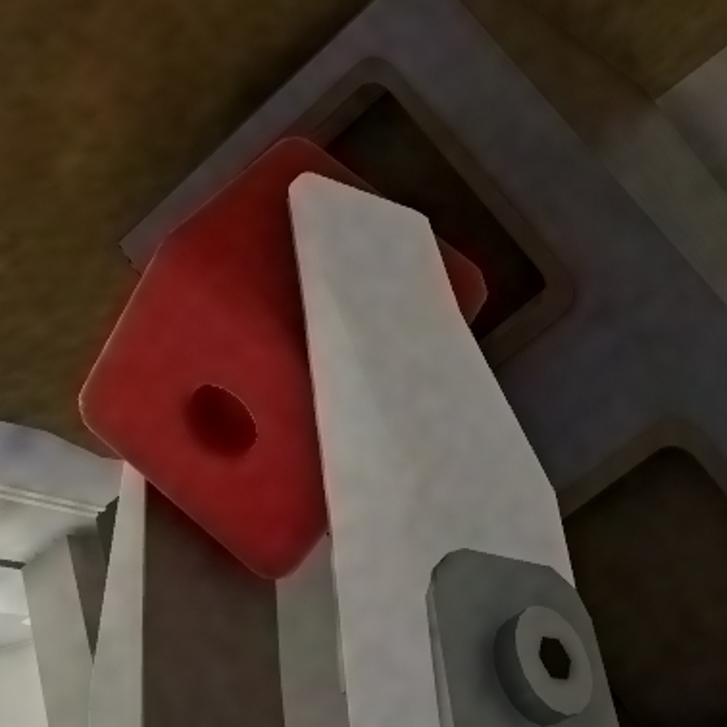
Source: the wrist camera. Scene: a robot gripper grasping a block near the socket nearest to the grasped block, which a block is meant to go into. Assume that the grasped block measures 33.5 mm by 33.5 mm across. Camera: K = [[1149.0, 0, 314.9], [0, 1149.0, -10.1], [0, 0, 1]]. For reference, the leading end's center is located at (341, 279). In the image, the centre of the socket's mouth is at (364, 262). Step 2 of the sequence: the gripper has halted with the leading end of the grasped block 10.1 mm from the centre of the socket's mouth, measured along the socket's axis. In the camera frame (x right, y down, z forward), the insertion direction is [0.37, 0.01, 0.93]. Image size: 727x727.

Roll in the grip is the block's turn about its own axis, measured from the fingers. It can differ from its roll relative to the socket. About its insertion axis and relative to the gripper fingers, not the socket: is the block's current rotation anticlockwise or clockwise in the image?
anticlockwise
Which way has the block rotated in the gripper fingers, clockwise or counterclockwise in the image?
Counterclockwise
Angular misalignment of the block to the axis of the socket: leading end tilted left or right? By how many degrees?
5.2° right
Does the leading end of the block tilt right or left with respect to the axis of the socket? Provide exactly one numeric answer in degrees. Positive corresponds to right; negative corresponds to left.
+5.2
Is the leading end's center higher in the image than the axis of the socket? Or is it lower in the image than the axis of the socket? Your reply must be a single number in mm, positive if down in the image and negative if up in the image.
+0.1
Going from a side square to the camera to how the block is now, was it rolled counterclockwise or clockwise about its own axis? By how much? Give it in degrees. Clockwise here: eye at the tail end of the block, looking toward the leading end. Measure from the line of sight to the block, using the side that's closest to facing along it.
5.3° counterclockwise
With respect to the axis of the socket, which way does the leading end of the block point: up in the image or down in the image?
Up
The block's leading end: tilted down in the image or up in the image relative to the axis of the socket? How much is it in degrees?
16.7° up
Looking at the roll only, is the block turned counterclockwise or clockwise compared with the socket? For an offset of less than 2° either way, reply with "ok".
Counterclockwise
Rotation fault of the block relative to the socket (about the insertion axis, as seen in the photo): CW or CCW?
CCW
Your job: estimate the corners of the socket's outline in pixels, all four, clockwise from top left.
(195, 238), (374, 72), (556, 290), (355, 452)
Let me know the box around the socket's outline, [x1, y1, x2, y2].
[195, 72, 556, 452]
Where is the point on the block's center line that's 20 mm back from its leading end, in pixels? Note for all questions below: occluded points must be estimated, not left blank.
(274, 358)
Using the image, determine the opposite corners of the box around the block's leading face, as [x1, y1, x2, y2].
[204, 123, 499, 427]
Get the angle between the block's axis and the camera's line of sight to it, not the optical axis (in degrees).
39.3
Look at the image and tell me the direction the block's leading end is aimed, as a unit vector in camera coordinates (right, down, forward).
[0.44, -0.27, 0.86]
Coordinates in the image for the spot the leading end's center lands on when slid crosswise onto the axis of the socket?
(340, 278)
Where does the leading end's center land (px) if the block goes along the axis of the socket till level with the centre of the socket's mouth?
(365, 263)
